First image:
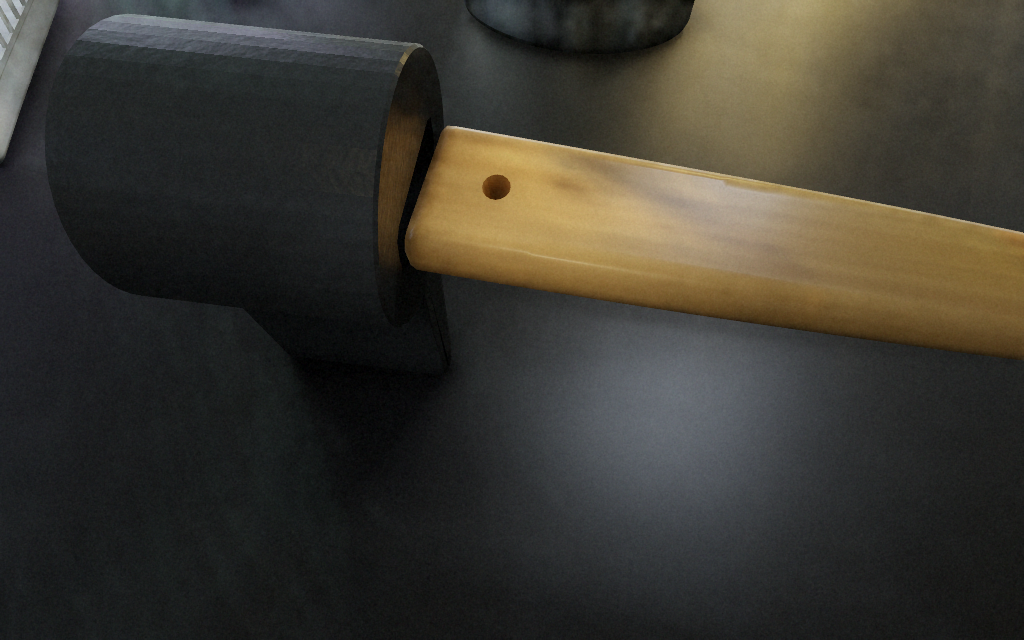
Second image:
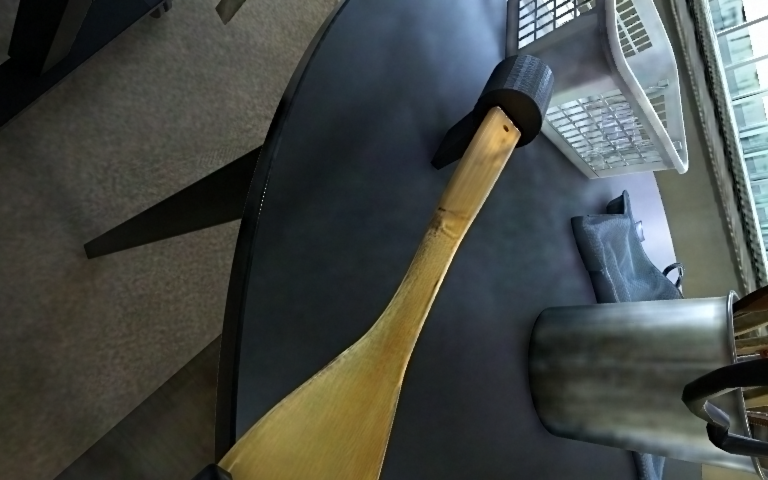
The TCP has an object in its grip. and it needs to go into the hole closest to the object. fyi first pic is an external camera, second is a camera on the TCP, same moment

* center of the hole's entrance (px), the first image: (417, 193)
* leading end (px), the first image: (424, 194)
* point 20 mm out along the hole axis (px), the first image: (533, 206)
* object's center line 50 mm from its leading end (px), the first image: (722, 238)
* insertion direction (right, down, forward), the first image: [-0.99, -0.12, 0.04]
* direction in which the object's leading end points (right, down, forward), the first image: [-0.98, -0.17, 0.11]
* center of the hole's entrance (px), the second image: (505, 120)
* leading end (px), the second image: (505, 121)
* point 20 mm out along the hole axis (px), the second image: (498, 138)
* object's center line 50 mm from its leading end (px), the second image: (484, 162)
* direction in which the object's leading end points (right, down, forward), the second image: [0.43, -0.66, 0.62]
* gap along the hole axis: 0.1 cm
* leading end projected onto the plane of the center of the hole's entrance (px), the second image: (505, 120)
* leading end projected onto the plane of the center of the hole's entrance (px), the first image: (417, 193)
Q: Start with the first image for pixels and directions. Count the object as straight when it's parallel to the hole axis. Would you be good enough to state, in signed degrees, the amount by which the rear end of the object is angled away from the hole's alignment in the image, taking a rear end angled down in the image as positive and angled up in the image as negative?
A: +2°
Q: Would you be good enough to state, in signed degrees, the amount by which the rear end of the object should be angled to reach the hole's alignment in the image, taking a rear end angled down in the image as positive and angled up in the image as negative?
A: -2°
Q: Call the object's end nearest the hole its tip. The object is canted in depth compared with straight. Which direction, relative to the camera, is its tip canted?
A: Away from the camera
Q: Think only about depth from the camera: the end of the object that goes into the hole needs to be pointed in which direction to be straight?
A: Toward the camera
